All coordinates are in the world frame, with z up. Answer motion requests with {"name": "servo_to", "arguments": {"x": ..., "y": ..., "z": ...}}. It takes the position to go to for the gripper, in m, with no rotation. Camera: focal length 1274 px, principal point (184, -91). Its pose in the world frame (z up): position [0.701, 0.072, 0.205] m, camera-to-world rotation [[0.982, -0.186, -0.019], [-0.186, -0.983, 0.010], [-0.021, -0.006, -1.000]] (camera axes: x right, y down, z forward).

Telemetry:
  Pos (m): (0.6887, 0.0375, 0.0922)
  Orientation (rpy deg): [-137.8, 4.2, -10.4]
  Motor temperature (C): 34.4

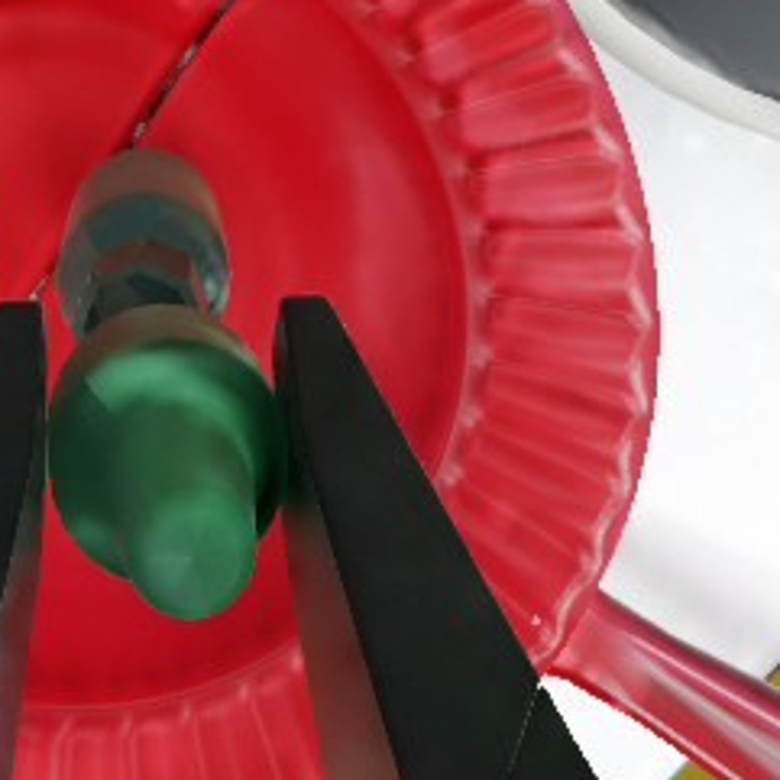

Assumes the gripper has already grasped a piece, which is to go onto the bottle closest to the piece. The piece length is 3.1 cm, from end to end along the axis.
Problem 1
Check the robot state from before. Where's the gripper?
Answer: (0.6887, 0.0375, 0.0922)
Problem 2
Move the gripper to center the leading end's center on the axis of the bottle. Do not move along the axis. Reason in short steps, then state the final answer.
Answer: Now at (0.6887, 0.0375, 0.0922)
Move by (-0.0040, -0.0016, 0.0000)
x: 0.6887 - 0.0040 = 0.6847
y: 0.0375 - 0.0016 = 0.0359
z: 0.0922 + 0.0000 = 0.0922
So: {"name": "servo_to", "arguments": {"x": 0.6847, "y": 0.0359, "z": 0.0922}}
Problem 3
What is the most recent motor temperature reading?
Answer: 34.4 C
